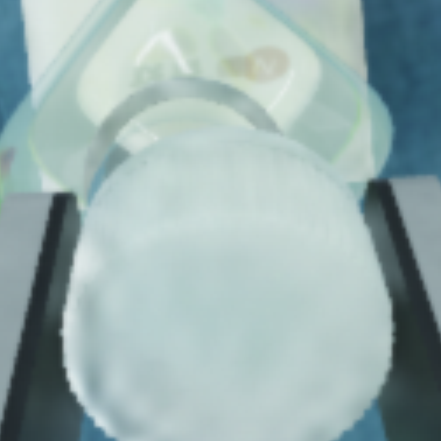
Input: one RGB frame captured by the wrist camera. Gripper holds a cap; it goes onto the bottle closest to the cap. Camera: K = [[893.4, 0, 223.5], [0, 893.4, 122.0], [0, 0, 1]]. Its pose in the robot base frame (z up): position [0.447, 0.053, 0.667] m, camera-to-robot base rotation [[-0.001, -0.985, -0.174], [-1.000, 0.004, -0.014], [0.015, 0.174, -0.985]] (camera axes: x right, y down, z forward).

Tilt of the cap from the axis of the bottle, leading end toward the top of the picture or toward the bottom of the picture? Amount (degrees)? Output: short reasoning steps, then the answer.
Leading end at (223, 253)
10 mm back along its center line: (226, 308)
If it were straight, that would be at (225, 284)
The difference has a component of 25.2 px toward the bottom of the picture
At about 9.37 px/mm, that's 25.2 / 9.37 = 2.7 mm
Its tail end leans asin(2.7 / 10) = 16° that way, so its leading end points toward the top of the picture
So: 16° up
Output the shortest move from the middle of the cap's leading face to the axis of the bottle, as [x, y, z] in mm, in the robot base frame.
[-0.6, 4.7, 0.0]
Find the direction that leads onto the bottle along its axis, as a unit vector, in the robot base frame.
[0.00, 0.00, -1.00]
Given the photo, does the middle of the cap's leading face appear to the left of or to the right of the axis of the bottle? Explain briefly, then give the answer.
Leading end at (223, 253), bottle at (189, 183)
Gap along the axis ≈ 35.1 mm
Pushed straight on, it lands at (220, 179)
Its miss has a component of 31.4 px to the right
Scale that way ≈ 6.64 px/mm
Offset = 31.4 / 6.64 = 4.7 mm
So: Right
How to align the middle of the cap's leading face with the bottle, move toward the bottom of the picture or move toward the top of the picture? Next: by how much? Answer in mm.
0.6 mm down
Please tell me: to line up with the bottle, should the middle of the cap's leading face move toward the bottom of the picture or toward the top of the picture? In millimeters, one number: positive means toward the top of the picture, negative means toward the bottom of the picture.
-0.6
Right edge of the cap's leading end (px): (365, 251)
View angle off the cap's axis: 34°
